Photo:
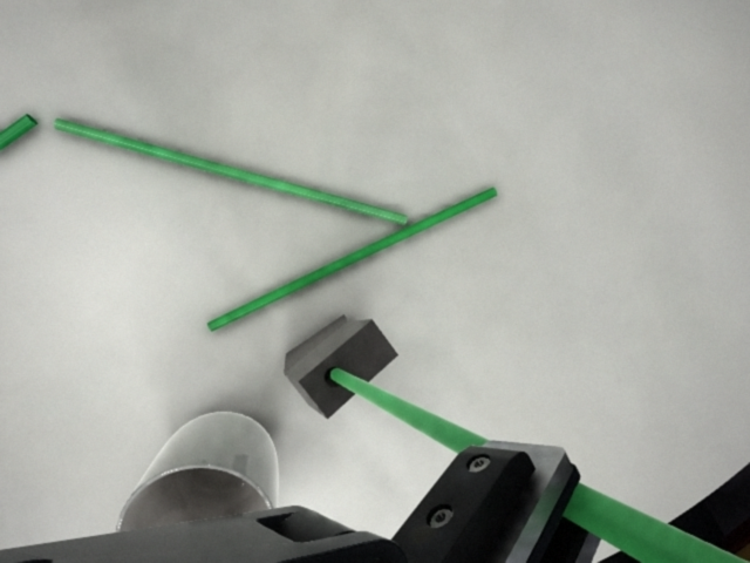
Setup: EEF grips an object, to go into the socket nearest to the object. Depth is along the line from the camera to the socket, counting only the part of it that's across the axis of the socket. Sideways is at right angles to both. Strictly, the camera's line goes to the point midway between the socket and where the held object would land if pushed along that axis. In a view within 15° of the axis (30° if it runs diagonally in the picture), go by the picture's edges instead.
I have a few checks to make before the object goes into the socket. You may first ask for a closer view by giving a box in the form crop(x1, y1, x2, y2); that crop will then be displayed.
crop(280, 320, 400, 440)
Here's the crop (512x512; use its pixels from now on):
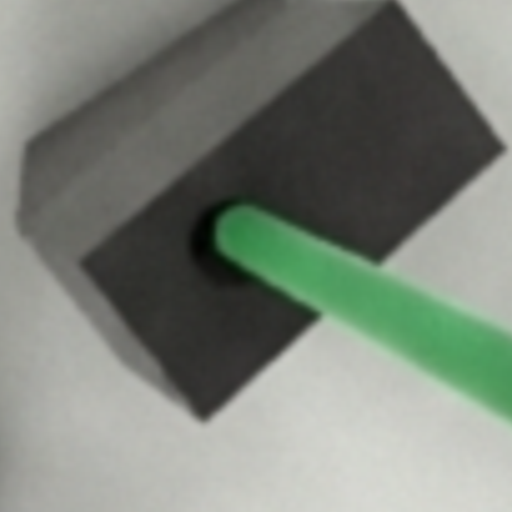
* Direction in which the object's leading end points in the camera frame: [-0.37, 0.06, 0.93]
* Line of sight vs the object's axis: 18.5°
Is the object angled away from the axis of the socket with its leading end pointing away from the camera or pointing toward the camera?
Toward
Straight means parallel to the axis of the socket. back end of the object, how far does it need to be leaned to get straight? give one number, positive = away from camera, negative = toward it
-1.8°
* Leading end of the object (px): (242, 233)
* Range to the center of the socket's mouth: 26.3 cm
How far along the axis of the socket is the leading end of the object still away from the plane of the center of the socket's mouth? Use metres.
Hard to tell at this size: about 0.0000 to 0.0170 m. A closer look would help.
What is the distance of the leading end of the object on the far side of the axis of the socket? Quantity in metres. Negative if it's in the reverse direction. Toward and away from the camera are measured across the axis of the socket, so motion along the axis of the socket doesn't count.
0.0000
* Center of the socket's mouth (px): (232, 243)
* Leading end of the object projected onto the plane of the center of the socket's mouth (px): (236, 231)
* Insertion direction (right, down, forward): [-0.36, 0.12, 0.93]
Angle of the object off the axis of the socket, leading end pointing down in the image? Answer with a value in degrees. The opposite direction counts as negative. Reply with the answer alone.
-3.0
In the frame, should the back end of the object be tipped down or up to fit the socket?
up
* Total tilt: 3.5°
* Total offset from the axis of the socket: 0.0018 m
